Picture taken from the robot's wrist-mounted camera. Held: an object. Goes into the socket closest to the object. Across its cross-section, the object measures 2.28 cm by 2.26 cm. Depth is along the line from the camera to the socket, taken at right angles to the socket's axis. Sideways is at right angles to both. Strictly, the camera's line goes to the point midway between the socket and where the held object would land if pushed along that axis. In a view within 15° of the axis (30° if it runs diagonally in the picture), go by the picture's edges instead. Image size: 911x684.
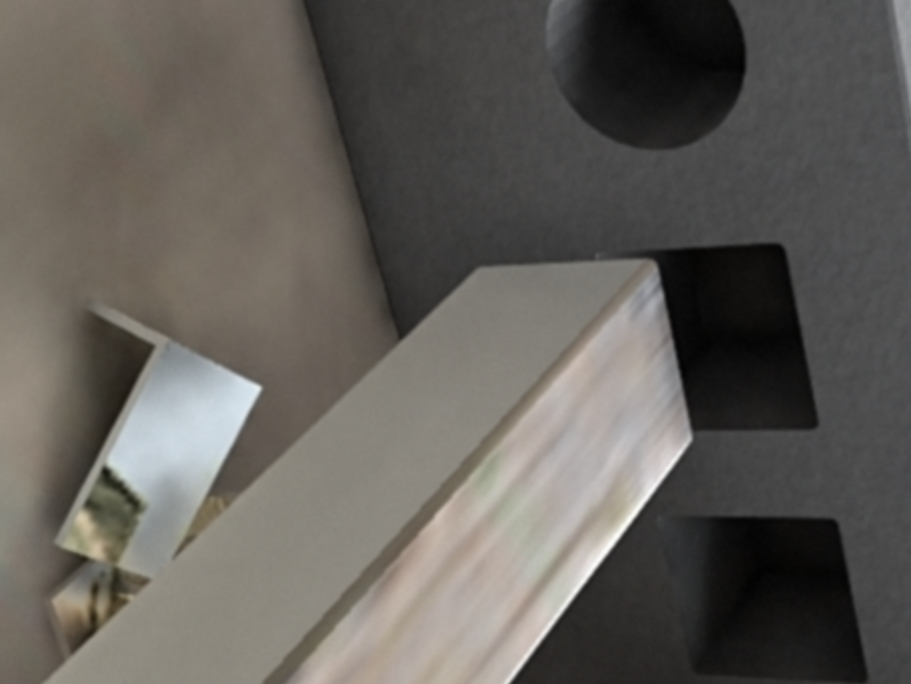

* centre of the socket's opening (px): (706, 341)
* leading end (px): (582, 355)
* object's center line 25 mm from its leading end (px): (491, 458)
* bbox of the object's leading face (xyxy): [473, 258, 693, 443]
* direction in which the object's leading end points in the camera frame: [0.47, -0.48, 0.74]
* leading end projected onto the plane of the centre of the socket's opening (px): (673, 253)
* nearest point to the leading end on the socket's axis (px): (620, 448)

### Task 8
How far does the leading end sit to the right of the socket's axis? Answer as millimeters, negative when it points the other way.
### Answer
-10.2

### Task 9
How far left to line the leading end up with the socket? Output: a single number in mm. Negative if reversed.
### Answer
-10.2

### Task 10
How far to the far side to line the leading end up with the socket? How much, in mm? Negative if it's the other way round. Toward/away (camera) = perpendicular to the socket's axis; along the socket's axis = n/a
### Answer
6.9

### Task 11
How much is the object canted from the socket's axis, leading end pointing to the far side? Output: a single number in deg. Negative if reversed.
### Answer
1
